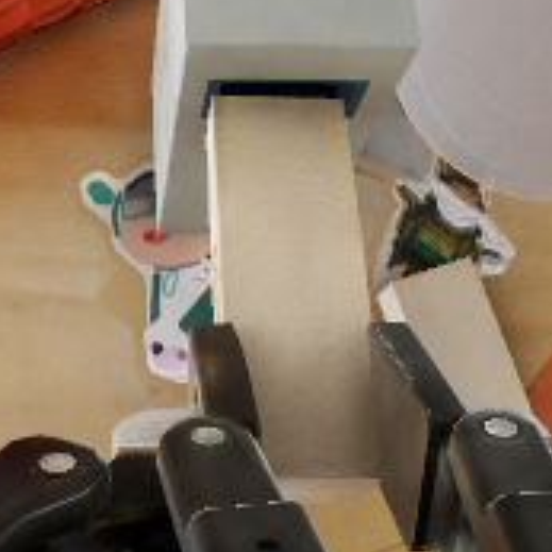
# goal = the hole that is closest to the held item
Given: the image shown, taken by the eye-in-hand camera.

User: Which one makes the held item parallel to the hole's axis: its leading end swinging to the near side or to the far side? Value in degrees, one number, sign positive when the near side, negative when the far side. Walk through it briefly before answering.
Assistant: If it were straight, the held item would be seen about 66° from end-on
It's seen about 53° from end-on
Its rear end leans 66 - 53 = 13° to the near side, so its leading end points to the far side
Final answer: 13
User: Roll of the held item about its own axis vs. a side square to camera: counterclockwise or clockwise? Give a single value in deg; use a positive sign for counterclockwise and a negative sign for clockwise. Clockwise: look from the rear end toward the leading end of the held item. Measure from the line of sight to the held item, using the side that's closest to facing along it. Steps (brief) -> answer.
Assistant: Across its leading end, its midline runs from (208, 116) to (337, 119)
Square to the camera, that would run from (208, 123) to (338, 112)
So it's rolled about 10° clockwise
Final answer: -10
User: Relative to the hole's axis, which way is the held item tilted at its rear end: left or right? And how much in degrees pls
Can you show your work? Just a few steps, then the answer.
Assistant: Leading end at (273, 117)
50 mm back along its center line: (292, 354)
If it were straight, that would be at (291, 373)
The difference has a component of 2.5 px right
At about 5.74 px/mm, that's 2.5 / 5.74 = 0.4 mm
Its rear end leans asin(0.4 / 50) = 0° that way
Final answer: 0 degrees
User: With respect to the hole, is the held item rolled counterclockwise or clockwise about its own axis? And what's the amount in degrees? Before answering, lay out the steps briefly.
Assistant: Across its leading end, its midline runs from (208, 116) to (337, 119)
Matched to the hole, that would run from (208, 115) to (337, 119)
So it's rolled about 0°
Final answer: 0 degrees
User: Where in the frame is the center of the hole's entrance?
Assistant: (283, 99)
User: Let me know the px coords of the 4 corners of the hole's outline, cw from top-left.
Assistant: (221, 82), (356, 83), (340, 115), (214, 115)
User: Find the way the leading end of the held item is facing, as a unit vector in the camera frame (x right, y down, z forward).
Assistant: [-0.01, -0.87, 0.50]
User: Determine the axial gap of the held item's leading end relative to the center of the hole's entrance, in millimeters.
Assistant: 3.7
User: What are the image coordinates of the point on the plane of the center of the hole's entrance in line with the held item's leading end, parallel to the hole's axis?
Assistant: (272, 100)
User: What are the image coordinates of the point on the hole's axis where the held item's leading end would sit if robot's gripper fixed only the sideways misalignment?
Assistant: (285, 116)
